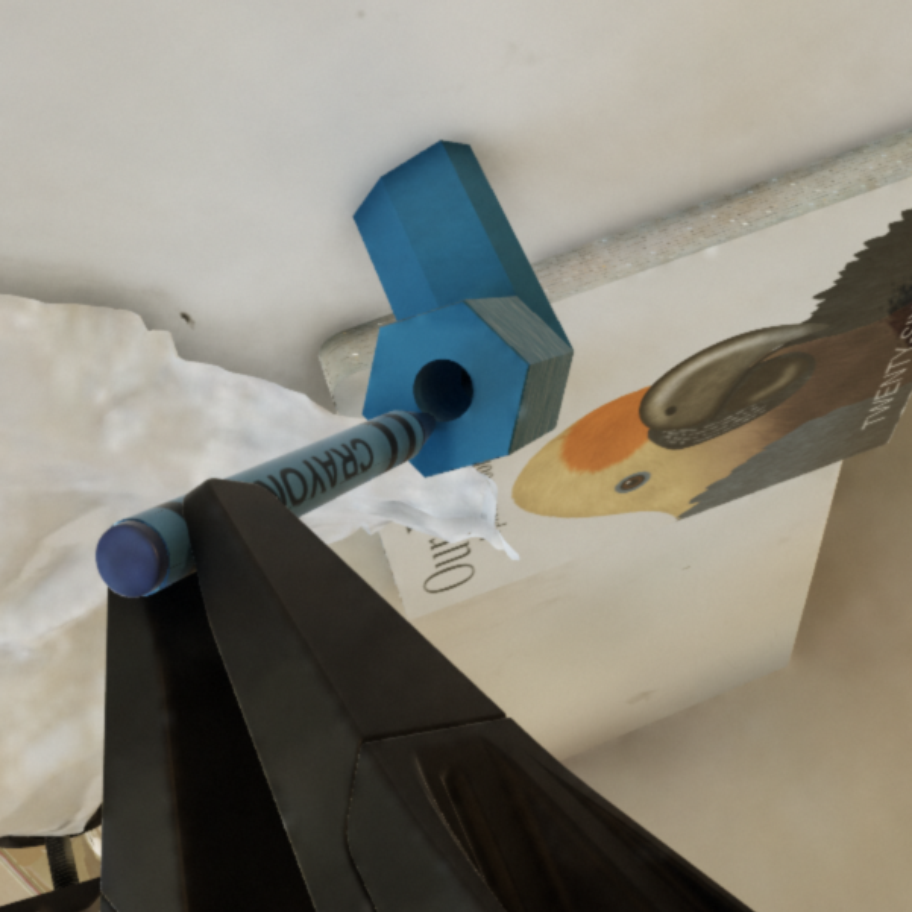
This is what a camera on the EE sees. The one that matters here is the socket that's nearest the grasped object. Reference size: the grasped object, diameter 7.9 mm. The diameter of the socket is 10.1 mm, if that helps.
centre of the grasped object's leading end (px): [426, 423]
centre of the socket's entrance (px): [443, 390]
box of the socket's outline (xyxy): [413, 359, 473, 421]
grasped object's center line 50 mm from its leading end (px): [288, 486]
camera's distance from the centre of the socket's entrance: 19.8 cm
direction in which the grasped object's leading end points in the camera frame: [0.34, -0.16, 0.93]

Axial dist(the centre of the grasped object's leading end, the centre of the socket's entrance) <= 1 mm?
yes
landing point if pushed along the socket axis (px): [428, 422]
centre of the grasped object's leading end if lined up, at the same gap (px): [441, 390]
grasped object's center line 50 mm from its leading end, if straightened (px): [304, 469]

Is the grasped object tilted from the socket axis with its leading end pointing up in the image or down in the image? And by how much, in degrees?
up, 2°

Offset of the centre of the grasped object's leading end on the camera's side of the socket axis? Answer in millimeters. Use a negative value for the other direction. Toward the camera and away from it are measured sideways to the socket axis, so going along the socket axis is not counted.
-4.1

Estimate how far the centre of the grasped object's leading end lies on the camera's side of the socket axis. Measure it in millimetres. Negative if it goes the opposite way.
-4.1

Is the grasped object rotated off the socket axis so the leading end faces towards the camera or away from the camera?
towards

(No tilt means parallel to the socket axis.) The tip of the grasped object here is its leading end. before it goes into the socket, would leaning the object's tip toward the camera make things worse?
yes
